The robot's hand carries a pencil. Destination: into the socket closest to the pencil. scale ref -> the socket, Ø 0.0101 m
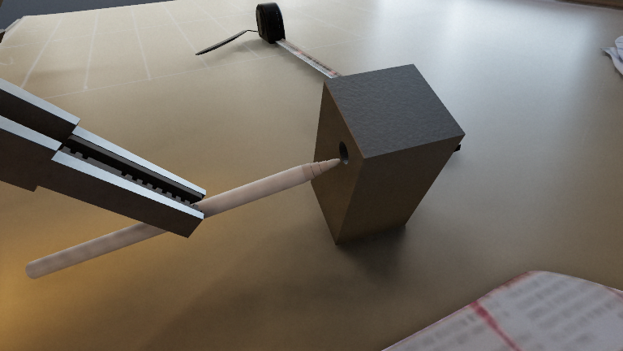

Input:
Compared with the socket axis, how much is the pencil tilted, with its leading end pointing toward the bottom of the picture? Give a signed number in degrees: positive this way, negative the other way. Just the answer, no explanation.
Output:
-6
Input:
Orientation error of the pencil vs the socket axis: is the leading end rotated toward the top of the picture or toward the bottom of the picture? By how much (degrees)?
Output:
6 degrees up
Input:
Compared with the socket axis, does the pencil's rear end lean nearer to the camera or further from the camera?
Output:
further
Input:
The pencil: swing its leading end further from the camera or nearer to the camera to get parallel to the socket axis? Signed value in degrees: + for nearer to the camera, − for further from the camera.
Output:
-15
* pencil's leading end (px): x=340, y=160
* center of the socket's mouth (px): x=343, y=152
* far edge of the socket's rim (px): x=339, y=153
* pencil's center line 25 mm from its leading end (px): x=286, y=179
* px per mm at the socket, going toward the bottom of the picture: 2.3
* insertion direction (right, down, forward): [0.94, -0.23, 0.24]
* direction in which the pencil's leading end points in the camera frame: [0.94, -0.34, -0.02]
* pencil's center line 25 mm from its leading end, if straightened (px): x=285, y=173
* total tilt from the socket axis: 16 degrees
